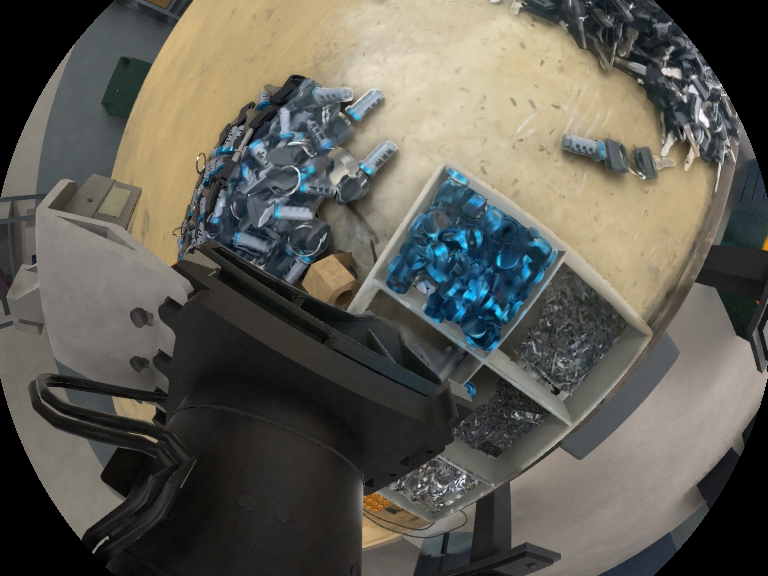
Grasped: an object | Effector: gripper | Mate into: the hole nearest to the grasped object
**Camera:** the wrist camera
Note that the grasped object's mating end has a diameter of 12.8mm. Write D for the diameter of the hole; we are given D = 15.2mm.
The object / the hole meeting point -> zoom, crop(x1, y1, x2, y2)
crop(290, 250, 390, 350)
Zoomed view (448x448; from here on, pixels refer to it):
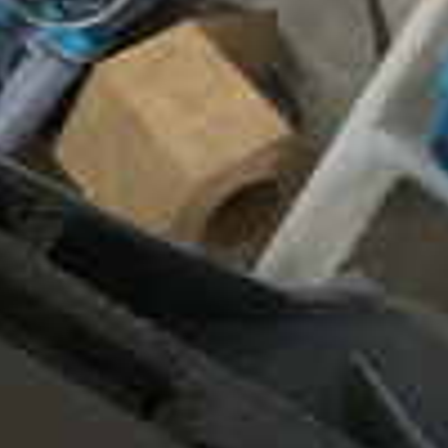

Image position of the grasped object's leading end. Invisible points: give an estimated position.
(328, 296)

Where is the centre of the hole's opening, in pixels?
(239, 216)

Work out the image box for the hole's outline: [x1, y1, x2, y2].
[198, 179, 279, 253]

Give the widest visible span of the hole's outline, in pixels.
100 px

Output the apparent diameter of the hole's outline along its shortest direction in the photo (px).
46 px

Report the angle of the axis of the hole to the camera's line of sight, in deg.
63°

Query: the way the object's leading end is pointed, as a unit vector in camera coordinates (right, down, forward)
[-0.66, -0.67, 0.35]

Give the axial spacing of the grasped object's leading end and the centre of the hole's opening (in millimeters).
20 mm

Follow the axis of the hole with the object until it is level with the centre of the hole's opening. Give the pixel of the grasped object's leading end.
(245, 203)

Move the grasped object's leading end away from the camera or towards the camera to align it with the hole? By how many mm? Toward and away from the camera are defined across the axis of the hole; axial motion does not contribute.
away, 2 mm

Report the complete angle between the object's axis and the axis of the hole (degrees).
2°

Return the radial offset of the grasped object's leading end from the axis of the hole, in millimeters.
3 mm
